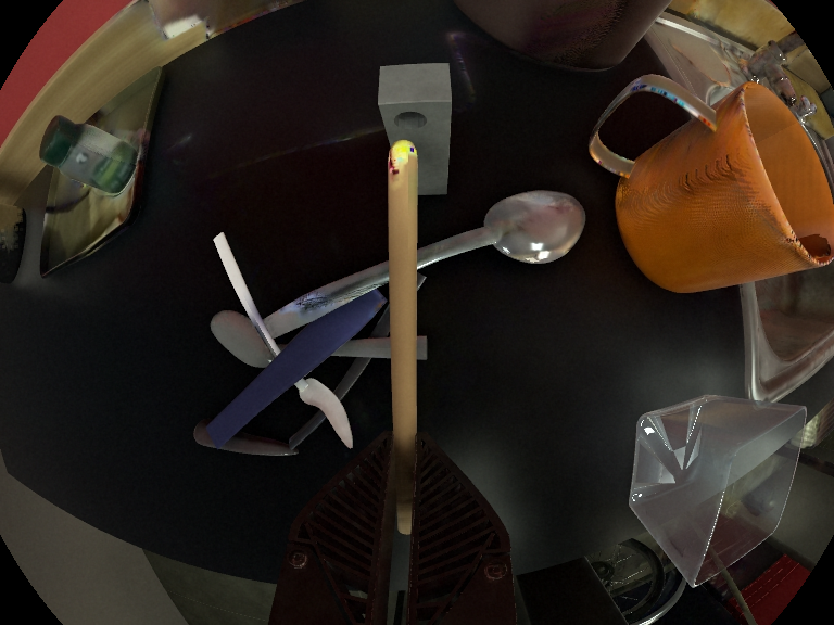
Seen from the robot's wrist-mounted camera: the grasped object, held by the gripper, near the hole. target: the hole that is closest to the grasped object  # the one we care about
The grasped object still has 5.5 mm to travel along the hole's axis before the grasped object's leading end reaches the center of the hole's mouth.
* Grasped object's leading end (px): [403, 141]
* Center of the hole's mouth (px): [410, 120]
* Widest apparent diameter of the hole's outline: 33 px
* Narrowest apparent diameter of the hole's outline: 18 px
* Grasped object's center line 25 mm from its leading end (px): [402, 211]
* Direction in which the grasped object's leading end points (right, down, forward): [-0.01, -1.00, -0.04]
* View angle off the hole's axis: 55°
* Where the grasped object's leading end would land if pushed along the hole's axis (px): [403, 128]
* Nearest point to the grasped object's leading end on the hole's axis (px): [410, 134]
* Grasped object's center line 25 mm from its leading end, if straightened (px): [402, 209]

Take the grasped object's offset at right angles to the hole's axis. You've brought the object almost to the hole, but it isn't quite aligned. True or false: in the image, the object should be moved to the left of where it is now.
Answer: False

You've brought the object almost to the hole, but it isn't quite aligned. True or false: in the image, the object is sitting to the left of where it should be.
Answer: True

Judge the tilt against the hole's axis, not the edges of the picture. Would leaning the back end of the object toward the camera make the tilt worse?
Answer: No

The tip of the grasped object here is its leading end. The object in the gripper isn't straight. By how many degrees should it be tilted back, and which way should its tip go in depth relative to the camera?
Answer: 3°, tip away from the camera

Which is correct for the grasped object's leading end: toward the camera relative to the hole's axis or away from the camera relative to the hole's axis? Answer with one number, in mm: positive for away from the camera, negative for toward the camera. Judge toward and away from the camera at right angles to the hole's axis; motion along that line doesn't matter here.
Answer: 4.6

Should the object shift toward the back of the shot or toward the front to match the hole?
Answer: Toward the front
